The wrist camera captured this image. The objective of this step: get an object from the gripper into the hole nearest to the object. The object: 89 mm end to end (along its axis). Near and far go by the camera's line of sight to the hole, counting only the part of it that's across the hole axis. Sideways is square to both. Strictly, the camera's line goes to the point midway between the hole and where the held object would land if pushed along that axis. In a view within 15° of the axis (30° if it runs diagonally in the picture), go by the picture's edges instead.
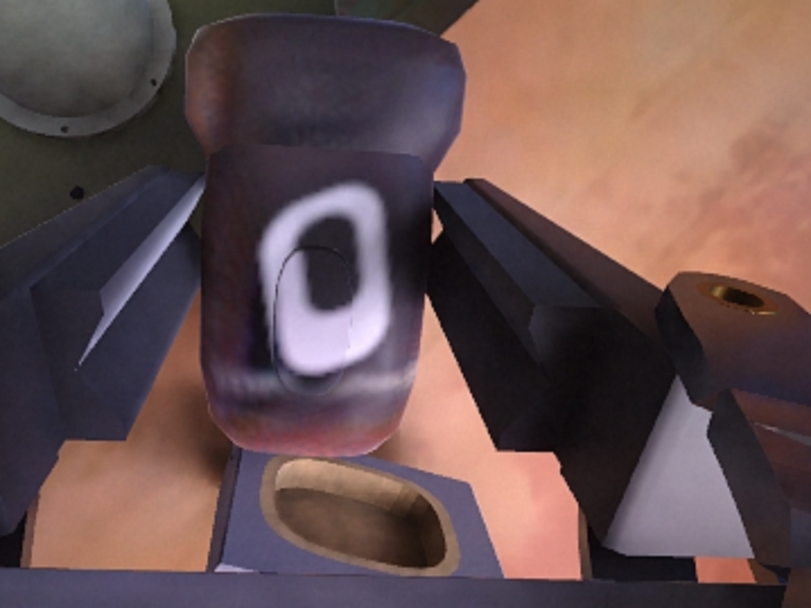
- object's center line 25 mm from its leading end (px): [310, 338]
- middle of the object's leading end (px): [304, 439]
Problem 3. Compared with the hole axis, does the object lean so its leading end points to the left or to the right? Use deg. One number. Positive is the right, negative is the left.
+18
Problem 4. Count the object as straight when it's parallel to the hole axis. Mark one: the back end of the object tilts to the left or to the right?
left
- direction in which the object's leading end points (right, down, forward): [-0.06, 0.98, 0.19]
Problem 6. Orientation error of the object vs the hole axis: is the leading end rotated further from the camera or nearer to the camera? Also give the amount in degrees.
5° nearer
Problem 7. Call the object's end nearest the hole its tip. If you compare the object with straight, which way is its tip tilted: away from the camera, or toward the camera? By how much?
Toward the camera, 5 degrees
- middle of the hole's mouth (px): [361, 509]
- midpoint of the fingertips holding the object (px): [315, 220]
